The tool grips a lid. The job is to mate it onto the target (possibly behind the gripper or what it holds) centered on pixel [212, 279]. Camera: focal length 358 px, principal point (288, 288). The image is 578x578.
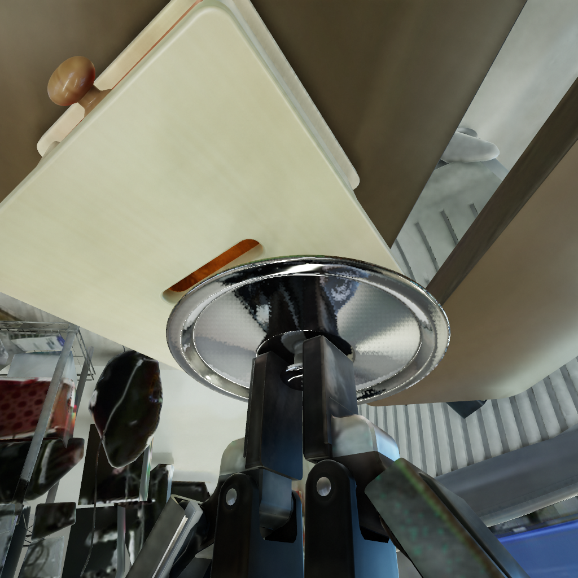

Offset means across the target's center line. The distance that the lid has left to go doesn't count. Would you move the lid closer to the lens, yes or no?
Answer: No

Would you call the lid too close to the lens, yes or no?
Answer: Yes

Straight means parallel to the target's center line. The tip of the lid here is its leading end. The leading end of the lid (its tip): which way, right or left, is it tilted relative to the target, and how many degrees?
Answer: Right, 8.9°

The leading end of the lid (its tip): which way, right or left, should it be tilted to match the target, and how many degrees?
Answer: Left, 8.9°

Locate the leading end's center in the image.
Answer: (295, 347)

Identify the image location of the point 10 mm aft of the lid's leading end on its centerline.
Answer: (295, 372)

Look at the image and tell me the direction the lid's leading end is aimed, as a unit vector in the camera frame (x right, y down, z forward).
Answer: [0.02, -0.76, 0.65]

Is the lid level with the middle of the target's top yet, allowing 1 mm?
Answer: No

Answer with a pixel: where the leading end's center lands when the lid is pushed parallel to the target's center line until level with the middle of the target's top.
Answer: (280, 257)

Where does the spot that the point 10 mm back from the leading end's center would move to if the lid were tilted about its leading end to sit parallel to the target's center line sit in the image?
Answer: (300, 371)
